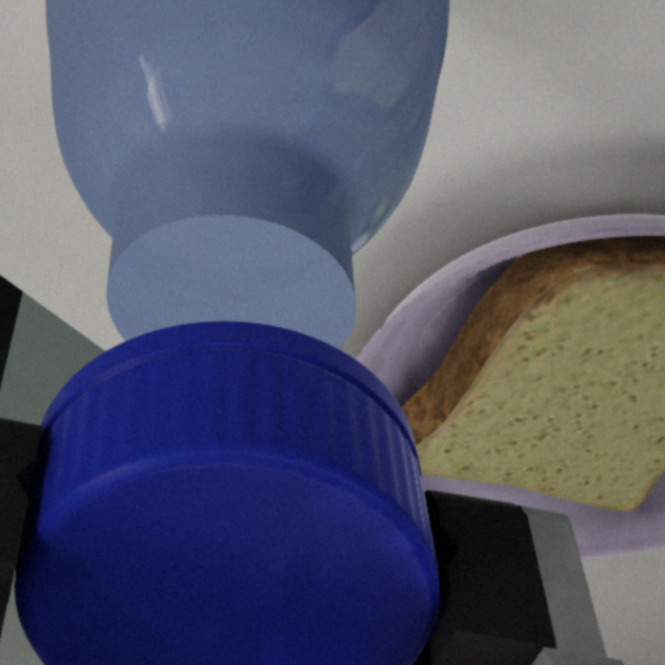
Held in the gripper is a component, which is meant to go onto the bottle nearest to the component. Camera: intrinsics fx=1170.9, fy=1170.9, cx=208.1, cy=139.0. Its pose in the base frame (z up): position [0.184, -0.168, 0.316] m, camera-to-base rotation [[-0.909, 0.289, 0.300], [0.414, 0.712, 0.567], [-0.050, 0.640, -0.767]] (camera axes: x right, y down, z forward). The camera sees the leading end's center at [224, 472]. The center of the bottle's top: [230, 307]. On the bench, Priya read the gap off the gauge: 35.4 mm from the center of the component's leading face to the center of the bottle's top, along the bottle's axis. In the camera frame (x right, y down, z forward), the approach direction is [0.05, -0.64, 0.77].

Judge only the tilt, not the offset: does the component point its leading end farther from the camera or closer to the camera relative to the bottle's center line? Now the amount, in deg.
12° farther
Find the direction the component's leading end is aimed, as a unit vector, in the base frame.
[0.12, 0.17, -0.98]
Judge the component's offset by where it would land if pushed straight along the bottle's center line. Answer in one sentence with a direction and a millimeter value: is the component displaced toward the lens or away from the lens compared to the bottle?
It is displaced 13.6 mm toward the lens.
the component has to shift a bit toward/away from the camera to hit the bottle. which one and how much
away, 13.6 mm
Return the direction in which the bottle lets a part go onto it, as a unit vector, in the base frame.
[0.00, 0.00, -1.00]
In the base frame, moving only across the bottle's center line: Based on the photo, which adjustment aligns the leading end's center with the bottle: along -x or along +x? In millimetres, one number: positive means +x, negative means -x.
6.1
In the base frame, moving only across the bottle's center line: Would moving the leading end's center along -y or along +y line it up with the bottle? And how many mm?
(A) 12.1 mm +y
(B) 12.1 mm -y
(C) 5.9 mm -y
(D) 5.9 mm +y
A
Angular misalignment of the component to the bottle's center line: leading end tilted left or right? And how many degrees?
2° left
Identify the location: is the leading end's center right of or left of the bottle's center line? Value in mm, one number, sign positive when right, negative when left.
0.3
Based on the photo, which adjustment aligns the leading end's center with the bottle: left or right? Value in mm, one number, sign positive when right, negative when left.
-0.3
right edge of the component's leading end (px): [415, 477]
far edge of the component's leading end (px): [219, 605]
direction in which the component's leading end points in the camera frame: [0.01, -0.47, 0.88]
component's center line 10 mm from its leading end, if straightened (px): [220, 558]
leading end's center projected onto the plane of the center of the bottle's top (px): [235, 237]
